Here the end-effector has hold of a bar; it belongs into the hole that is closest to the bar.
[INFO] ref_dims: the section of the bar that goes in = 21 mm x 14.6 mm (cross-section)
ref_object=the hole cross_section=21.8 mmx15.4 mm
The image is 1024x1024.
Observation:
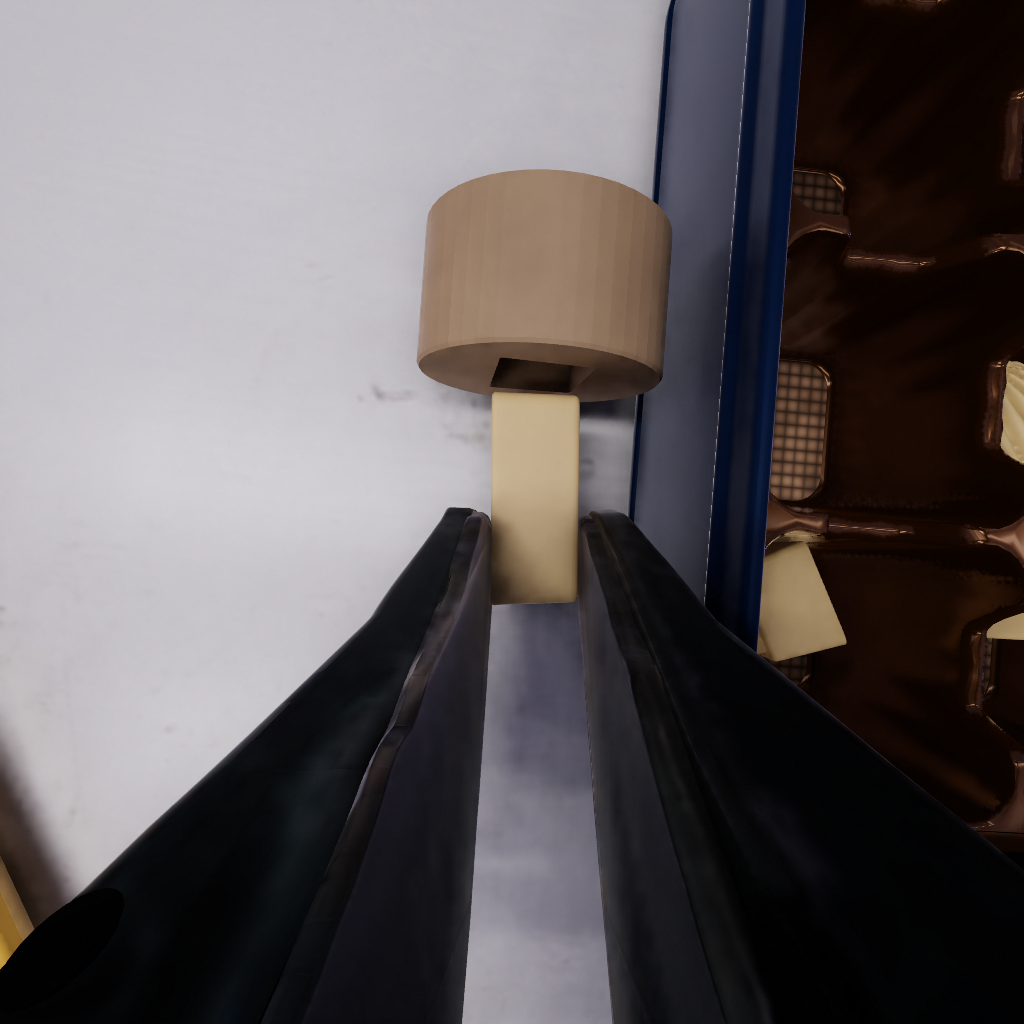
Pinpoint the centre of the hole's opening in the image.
[538, 378]
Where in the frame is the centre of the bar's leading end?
[537, 399]
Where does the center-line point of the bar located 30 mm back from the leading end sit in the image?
[536, 565]
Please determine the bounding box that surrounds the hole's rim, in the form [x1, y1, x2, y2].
[489, 357, 594, 392]
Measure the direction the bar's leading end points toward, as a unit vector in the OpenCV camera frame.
[0.00, -1.00, -0.03]
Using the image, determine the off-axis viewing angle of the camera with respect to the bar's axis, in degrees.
81.0 degrees
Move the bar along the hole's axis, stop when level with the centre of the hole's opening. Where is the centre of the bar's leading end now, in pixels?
[538, 383]
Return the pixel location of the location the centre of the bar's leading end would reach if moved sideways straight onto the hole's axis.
[536, 395]
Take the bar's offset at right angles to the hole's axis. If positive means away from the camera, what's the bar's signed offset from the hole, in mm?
+3.9 mm
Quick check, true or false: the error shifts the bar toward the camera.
False
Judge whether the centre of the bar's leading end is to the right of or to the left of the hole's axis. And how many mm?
right, 0.1 mm
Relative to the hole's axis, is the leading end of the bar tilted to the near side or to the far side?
near side
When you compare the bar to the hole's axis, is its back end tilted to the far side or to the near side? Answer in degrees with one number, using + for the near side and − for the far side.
-2.3
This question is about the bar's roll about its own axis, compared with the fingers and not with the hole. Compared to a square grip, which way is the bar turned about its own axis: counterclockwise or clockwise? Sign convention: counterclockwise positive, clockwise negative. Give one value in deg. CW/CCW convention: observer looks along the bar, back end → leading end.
2.8
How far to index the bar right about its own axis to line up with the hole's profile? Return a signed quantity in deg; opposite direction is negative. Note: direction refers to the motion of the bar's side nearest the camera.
10.4
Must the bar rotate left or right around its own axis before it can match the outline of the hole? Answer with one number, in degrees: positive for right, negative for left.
10.4
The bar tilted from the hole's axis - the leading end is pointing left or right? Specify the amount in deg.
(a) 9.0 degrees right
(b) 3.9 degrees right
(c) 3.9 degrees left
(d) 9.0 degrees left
c
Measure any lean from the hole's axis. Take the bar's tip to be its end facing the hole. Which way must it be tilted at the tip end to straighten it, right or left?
right
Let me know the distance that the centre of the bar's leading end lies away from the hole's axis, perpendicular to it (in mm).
3.9 mm
